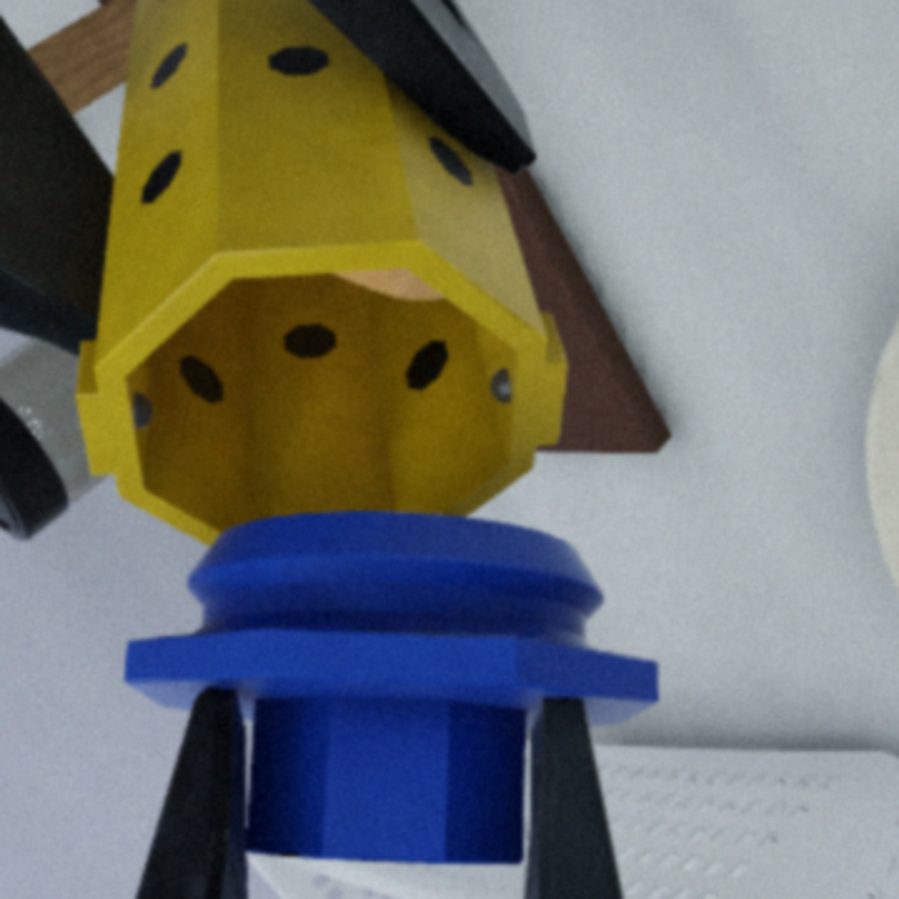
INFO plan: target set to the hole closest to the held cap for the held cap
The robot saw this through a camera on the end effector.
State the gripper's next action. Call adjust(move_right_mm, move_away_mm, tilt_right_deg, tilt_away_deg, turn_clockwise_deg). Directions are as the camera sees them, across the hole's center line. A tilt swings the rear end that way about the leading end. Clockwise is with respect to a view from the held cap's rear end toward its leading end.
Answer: adjust(-5.4, -0.3, 10, -28, 0)
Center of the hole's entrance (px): (325, 424)
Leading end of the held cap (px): (396, 555)
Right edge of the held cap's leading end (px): (586, 559)
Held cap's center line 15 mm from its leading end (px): (390, 711)
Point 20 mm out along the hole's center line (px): (341, 571)
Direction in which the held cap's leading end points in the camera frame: [0.04, -0.88, 0.48]
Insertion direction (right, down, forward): [-0.11, -0.55, 0.83]
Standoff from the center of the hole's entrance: 19 mm
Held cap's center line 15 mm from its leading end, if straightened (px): (415, 683)
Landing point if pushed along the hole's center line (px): (377, 420)
